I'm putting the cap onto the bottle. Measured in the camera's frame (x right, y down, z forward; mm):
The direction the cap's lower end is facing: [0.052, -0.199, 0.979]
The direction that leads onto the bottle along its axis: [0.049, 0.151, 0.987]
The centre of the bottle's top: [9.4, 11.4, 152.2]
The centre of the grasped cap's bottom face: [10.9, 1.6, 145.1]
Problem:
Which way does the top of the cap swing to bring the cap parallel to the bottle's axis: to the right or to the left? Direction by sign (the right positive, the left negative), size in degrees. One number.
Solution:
0
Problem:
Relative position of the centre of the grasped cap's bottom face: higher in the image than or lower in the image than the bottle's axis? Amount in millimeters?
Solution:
higher, 8.6 mm
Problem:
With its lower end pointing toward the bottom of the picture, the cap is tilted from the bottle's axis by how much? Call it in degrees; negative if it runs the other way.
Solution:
-20
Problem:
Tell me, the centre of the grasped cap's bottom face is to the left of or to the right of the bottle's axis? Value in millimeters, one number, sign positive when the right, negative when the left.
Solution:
2.0
